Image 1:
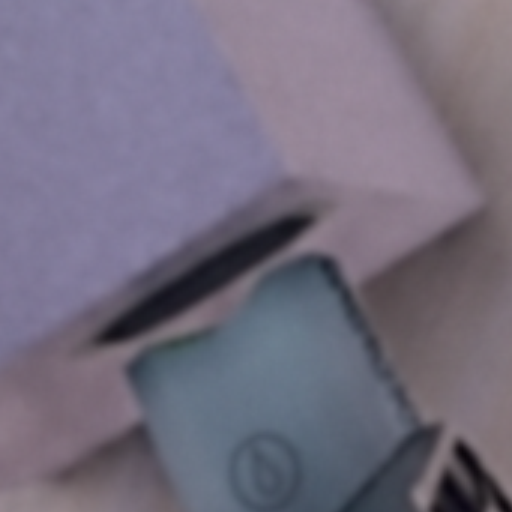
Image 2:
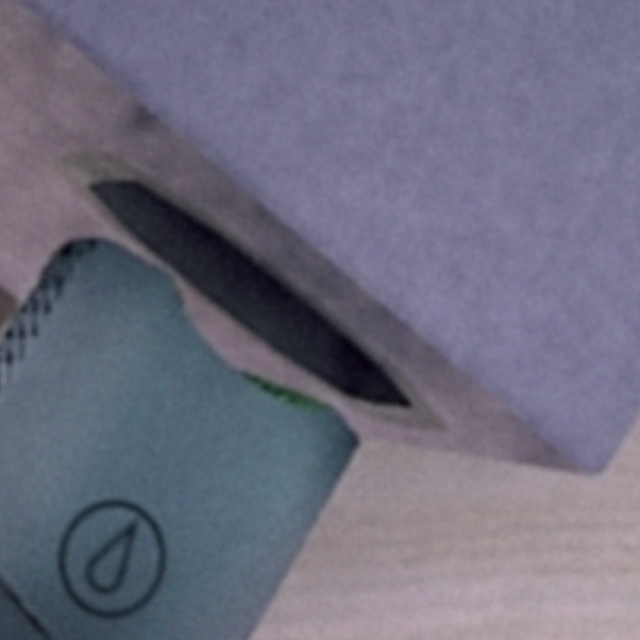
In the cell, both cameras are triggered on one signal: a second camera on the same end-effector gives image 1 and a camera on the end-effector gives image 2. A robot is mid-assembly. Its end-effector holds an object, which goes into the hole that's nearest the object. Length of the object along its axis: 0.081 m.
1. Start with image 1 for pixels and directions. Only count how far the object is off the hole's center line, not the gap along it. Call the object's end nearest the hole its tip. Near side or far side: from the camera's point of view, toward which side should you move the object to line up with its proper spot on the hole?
Near side
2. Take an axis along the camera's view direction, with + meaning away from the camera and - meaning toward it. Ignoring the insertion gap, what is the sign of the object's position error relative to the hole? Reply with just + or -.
+
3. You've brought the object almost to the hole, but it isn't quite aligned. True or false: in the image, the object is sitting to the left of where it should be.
False
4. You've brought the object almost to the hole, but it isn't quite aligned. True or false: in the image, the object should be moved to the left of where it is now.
True
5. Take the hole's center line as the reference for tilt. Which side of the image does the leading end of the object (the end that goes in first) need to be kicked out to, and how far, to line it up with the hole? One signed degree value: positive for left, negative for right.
2°
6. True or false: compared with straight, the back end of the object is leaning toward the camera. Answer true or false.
true
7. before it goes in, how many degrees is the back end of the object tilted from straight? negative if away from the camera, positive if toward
+5°
